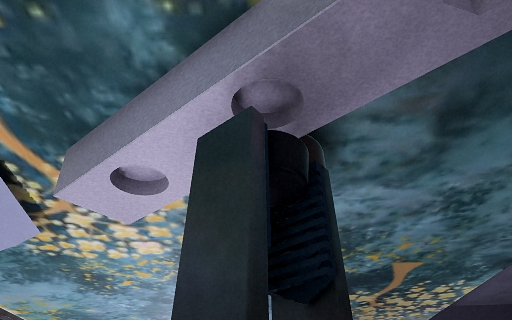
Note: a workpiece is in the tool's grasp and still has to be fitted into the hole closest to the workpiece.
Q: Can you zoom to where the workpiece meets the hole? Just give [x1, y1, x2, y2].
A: [210, 20, 380, 190]
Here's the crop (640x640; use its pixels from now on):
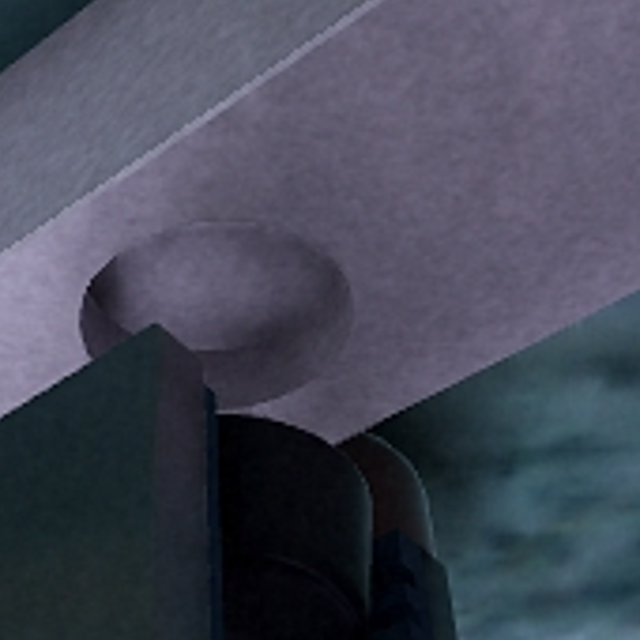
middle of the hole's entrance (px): [216, 323]
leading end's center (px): [225, 503]
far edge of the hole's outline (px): [222, 410]
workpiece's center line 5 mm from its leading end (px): [223, 549]
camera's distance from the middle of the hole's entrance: 14.4 cm
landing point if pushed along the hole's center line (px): [215, 337]
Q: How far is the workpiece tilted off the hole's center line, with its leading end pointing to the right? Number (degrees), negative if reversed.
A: 5
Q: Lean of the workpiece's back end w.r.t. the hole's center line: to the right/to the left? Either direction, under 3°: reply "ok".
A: left
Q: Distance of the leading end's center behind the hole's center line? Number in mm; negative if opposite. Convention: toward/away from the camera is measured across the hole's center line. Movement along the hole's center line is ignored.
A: 2.0
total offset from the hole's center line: 2.0 mm
